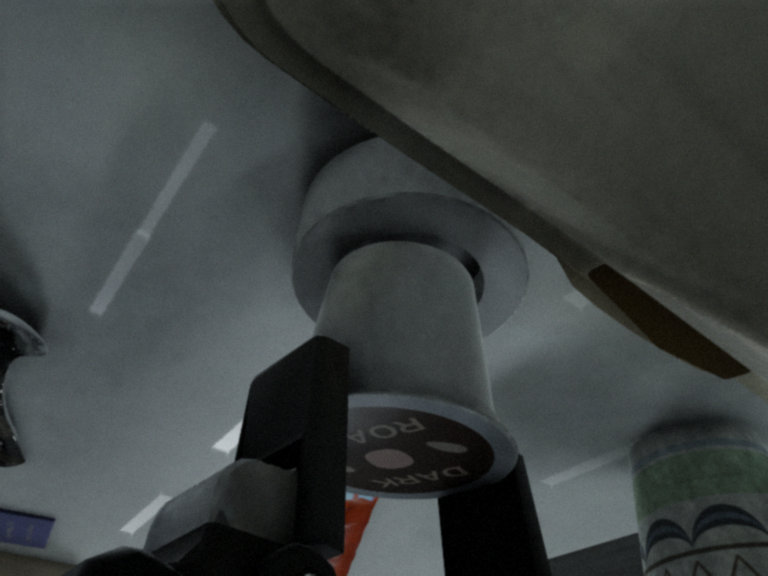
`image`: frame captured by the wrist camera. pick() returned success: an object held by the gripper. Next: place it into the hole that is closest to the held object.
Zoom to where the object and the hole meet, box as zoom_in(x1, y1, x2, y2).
zoom_in(220, 116, 680, 576)
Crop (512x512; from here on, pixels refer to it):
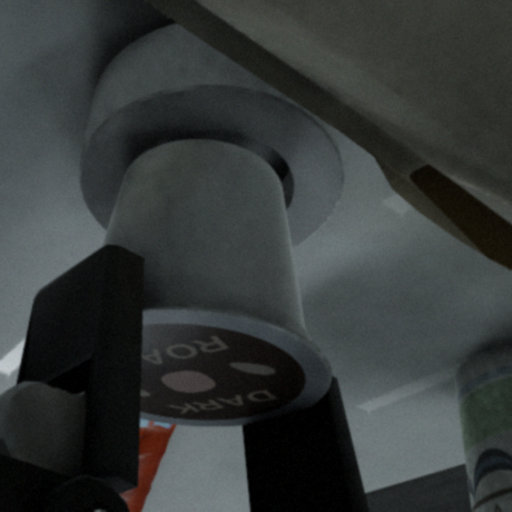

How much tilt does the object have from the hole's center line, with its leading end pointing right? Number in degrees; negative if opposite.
2

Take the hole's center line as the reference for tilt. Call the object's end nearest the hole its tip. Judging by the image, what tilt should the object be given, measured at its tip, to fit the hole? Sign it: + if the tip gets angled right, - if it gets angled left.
-2°

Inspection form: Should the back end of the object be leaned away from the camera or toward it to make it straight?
The back end should be leaned 2° toward the camera.

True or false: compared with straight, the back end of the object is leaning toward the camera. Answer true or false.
false

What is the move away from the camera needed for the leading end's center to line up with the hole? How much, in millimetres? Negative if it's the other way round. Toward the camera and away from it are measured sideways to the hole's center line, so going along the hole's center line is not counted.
3.3

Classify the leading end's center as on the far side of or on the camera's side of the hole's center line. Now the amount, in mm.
Camera's side, 3.3 mm

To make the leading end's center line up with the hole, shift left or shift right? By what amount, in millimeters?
Right, 1.8 mm

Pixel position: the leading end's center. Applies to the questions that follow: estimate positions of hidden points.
[202, 194]

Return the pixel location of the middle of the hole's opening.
[209, 191]

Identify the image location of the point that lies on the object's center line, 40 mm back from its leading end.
[190, 356]

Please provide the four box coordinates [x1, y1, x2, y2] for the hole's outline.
[126, 129, 293, 242]

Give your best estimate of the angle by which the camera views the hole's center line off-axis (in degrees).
48°

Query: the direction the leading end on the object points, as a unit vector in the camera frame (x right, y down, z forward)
[0.07, -0.76, 0.64]

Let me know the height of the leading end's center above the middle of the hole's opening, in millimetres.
4.0 mm

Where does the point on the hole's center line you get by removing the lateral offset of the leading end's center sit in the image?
[209, 204]

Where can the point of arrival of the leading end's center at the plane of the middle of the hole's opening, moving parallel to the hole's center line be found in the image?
[202, 181]
